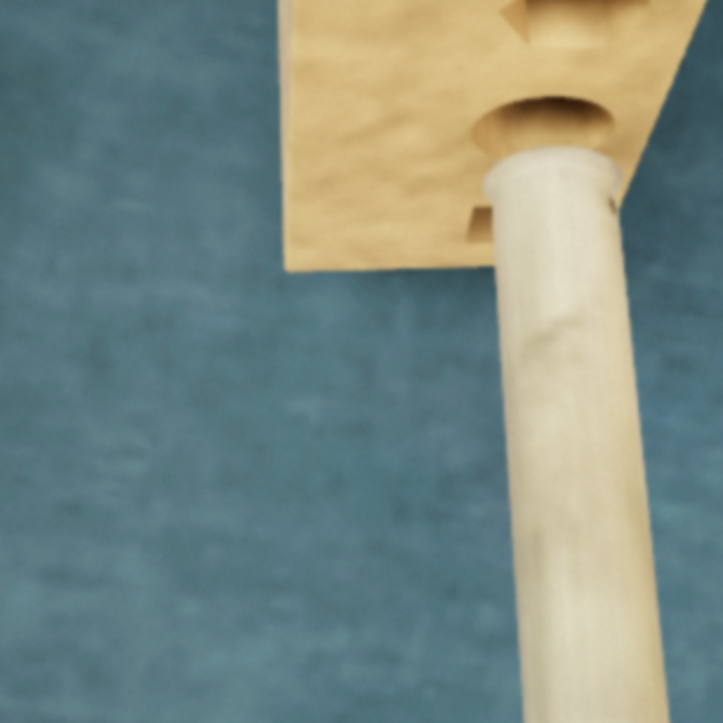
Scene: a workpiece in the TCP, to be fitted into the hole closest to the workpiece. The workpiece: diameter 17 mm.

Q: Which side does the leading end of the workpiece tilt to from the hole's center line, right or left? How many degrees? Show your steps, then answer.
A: Leading end at [552, 183]
50 mm back along its center line: [584, 584]
If it were straight, that would be at [592, 597]
The difference has a component of 6.8 px left
At about 9.29 px/mm, that's 6.8 / 9.29 = 0.7 mm
Its tail end leans asin(0.7 / 50) = 1° that way, so its leading end points right
Answer: right, 1°

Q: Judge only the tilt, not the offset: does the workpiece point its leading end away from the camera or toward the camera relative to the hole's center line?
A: away

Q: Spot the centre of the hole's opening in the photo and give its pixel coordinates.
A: [543, 130]

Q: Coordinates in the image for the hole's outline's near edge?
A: [540, 97]

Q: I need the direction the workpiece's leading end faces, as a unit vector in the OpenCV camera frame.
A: [-0.10, -0.85, 0.52]

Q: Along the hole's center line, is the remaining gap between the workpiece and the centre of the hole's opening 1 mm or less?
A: no

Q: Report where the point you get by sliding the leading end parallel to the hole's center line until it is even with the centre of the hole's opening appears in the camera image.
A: [547, 130]

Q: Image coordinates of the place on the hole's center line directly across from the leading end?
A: [548, 182]
